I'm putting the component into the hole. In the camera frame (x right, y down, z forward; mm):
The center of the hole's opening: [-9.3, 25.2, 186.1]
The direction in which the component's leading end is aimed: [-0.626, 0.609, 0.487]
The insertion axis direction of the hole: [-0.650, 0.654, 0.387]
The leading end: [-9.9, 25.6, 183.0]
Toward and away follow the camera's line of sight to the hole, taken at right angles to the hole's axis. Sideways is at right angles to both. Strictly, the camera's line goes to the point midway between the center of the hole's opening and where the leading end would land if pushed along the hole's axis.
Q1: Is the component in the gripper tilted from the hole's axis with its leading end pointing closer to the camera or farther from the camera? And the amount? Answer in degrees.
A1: farther, 6°
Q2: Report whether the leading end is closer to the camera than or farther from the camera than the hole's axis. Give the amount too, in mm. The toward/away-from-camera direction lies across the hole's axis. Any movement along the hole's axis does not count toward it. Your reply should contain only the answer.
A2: closer, 3.2 mm
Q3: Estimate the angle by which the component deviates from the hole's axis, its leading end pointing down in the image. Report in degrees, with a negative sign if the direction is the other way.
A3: -1
